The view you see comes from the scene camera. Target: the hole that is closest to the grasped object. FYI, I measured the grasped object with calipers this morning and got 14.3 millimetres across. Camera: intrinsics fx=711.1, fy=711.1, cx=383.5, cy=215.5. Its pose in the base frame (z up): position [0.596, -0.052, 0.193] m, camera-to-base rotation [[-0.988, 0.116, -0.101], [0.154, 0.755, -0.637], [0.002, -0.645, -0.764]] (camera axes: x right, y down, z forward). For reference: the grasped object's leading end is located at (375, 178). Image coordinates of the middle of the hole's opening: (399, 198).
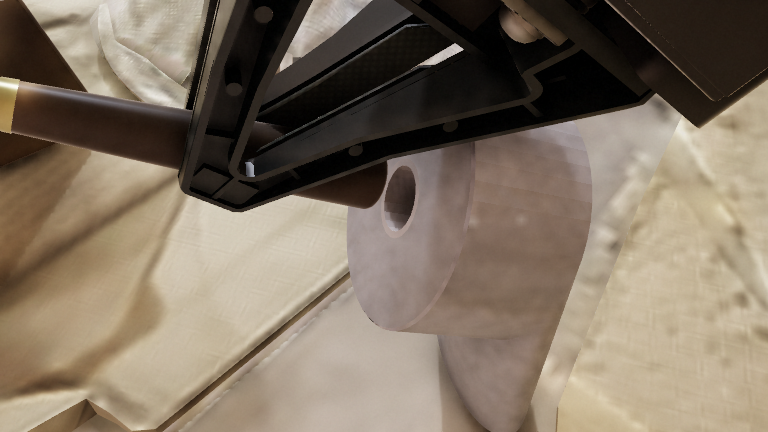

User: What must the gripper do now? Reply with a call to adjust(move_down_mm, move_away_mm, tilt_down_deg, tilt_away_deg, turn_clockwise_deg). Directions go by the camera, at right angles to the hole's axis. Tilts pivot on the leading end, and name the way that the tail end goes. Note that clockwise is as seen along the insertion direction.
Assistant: adjust(3.5, 4.1, 1, 0, 0)

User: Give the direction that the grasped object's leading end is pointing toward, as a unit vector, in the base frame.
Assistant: [-0.90, -0.02, -0.43]

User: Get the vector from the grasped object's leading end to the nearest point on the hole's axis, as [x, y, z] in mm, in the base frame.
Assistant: [2.3, -0.5, -4.9]

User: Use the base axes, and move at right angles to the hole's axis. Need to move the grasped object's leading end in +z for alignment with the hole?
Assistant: no

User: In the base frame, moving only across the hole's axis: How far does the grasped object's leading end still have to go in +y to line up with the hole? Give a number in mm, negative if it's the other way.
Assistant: -1
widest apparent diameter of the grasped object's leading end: 64 px
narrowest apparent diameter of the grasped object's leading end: 26 px
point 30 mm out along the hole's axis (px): (273, 176)

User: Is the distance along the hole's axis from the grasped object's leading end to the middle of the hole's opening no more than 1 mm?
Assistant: no
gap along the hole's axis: 9 mm
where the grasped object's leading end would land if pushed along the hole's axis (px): (410, 184)
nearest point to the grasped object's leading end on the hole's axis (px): (365, 192)
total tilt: 1°
